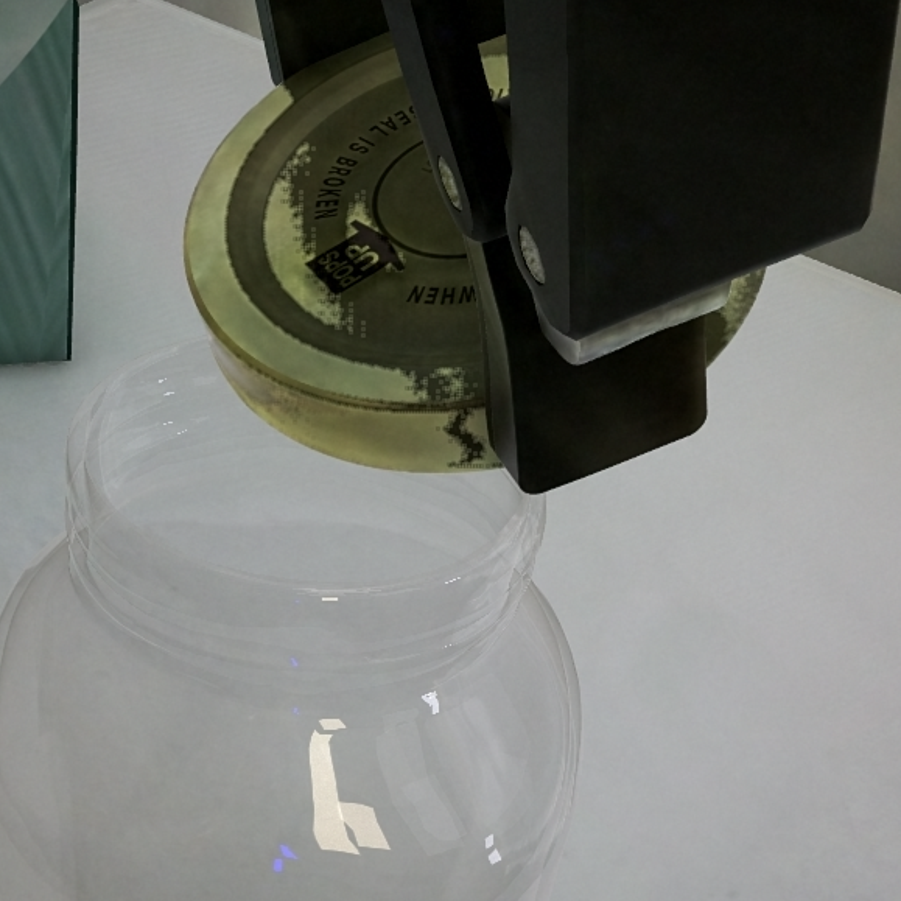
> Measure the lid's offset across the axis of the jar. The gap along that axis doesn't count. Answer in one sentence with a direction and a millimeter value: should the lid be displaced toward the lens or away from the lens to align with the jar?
It should be displaced 8.1 mm away from the lens.
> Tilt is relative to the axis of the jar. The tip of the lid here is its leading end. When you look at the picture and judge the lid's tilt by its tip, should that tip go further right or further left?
The tip should go further left.
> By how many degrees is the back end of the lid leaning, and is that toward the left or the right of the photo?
17°, toward the left.
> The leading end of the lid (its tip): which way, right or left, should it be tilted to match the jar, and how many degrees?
Left, 17°
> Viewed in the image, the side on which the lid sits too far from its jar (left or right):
Right
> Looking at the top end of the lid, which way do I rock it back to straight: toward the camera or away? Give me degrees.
Away from the camera, 15°
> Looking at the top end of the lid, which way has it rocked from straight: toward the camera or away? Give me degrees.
Toward the camera, 15°
